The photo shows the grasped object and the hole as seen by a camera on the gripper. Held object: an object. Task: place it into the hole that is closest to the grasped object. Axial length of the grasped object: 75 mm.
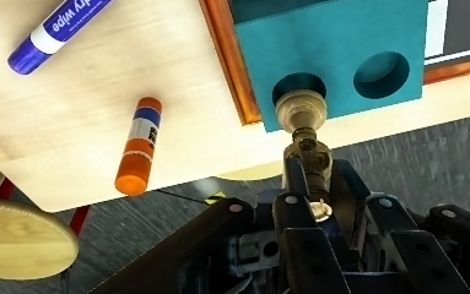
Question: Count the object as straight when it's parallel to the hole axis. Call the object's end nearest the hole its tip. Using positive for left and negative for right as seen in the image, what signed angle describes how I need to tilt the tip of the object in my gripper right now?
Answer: 4°

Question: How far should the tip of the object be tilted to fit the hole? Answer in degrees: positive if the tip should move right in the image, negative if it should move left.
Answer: -4°

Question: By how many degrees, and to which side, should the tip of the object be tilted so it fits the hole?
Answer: 4° to the left

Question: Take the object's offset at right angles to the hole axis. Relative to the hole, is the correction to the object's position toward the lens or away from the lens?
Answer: Toward the lens

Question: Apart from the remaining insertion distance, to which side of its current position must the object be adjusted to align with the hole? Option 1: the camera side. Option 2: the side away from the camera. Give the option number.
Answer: 1
